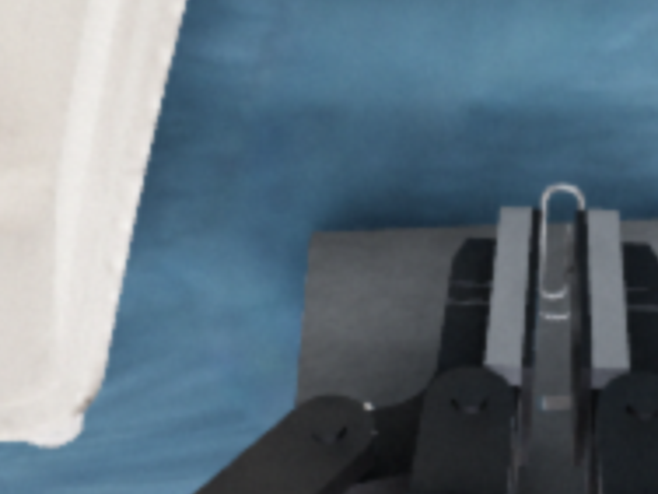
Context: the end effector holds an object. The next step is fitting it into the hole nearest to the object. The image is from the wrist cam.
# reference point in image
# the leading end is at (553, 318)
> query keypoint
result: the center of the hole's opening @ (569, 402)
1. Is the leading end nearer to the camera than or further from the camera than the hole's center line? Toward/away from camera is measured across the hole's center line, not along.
nearer
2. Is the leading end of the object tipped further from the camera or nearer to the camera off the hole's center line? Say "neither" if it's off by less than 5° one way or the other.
neither
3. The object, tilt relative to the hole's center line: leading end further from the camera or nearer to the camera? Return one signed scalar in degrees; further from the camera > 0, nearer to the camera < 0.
-3.0
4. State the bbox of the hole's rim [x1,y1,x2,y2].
[542, 394, 596, 410]
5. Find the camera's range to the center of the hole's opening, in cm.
21.4 cm
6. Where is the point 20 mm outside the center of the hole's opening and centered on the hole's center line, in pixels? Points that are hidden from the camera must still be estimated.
(574, 335)
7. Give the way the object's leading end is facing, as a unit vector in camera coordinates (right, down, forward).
[0.00, 0.72, 0.69]
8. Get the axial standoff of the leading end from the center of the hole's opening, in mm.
26.2 mm
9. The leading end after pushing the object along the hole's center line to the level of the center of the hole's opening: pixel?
(548, 408)
